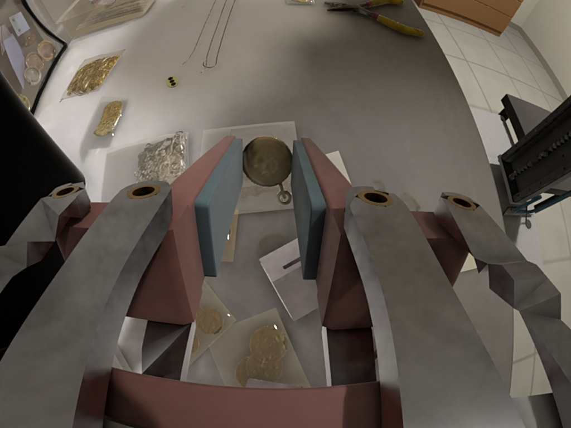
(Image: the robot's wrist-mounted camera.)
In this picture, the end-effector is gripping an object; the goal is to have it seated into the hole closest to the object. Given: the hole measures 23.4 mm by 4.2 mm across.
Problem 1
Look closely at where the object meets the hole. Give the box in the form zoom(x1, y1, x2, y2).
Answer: zoom(190, 90, 390, 290)
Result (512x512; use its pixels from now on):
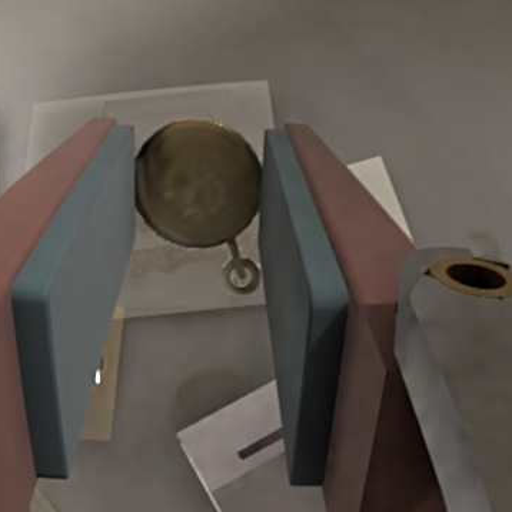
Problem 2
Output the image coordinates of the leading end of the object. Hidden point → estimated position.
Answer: (248, 293)
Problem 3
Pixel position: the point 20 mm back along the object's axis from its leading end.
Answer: (199, 189)
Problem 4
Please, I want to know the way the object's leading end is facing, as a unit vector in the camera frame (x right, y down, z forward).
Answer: [0.39, 0.81, 0.43]
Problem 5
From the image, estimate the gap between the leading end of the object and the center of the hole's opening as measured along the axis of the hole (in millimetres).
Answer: 26
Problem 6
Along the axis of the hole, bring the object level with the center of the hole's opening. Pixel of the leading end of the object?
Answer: (306, 420)
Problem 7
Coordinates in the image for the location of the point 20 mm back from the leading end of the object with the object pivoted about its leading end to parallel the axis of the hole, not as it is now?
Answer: (199, 185)
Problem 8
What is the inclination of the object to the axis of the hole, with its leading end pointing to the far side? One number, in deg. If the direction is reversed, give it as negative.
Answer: 9
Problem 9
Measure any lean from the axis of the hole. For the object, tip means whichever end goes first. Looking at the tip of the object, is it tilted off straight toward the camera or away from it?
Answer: Away
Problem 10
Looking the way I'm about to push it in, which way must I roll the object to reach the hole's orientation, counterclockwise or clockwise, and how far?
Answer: Counterclockwise, 20°.
